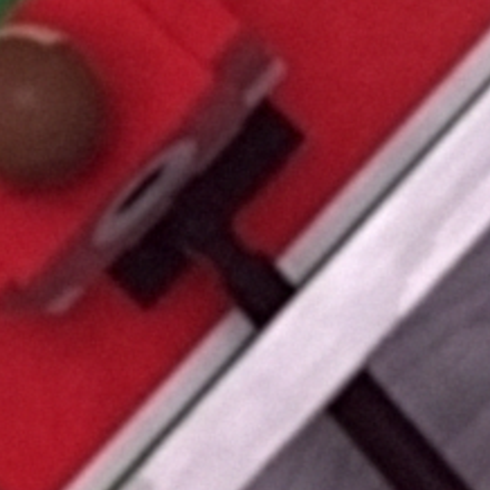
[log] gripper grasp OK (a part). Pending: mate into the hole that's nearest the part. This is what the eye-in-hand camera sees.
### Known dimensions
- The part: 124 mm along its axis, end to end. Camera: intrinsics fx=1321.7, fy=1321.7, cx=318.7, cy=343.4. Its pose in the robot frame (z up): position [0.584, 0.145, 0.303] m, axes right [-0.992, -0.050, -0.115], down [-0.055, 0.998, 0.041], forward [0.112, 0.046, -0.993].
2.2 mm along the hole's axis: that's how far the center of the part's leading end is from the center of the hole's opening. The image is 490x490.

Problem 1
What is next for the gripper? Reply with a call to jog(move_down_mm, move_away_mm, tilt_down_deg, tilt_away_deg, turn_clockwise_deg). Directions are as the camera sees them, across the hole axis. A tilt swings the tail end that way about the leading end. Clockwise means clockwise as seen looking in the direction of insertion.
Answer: jog(1.7, -2.3, -6, 5, 0)
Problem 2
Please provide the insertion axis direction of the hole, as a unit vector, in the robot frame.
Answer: [0.76, -0.64, 0.01]
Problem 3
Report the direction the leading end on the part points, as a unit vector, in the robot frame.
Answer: [0.70, -0.71, -0.08]
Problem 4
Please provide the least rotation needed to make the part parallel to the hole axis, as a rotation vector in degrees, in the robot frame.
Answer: [-3, -4, 5]
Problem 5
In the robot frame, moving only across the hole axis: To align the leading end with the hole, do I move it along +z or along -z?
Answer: +z
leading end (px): x=181, y=199
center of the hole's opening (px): x=144, y=192
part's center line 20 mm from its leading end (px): x=331, y=373
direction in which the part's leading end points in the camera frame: [-0.65, -0.75, 0.13]
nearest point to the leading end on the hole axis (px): x=163, y=210
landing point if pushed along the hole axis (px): x=162, y=182
